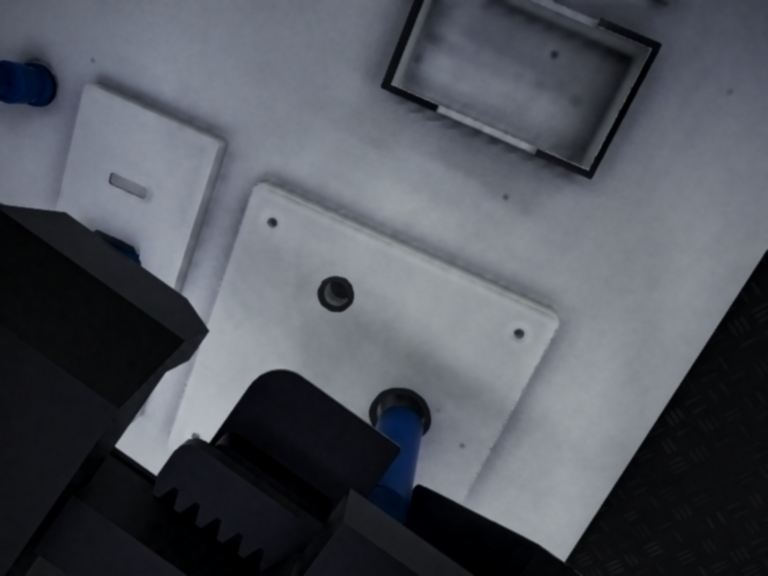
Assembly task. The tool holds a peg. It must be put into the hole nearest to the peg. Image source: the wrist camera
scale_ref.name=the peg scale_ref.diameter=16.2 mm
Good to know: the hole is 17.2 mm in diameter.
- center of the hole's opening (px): [400, 415]
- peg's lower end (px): [400, 426]
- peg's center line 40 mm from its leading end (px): [383, 492]
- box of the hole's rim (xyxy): [376, 393, 424, 437]
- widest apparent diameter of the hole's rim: 49 px
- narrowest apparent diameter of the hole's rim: 43 px
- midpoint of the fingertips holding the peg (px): [389, 480]
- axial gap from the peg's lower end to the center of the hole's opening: 1.7 mm
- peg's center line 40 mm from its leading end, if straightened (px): [382, 493]
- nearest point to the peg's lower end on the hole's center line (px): [399, 418]
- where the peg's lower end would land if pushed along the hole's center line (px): [401, 423]
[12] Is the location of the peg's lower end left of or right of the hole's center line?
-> right
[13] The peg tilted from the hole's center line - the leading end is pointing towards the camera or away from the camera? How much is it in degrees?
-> away, 1 degree
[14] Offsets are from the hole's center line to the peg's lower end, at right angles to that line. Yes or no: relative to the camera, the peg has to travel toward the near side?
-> Yes
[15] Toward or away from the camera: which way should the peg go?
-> Toward the camera
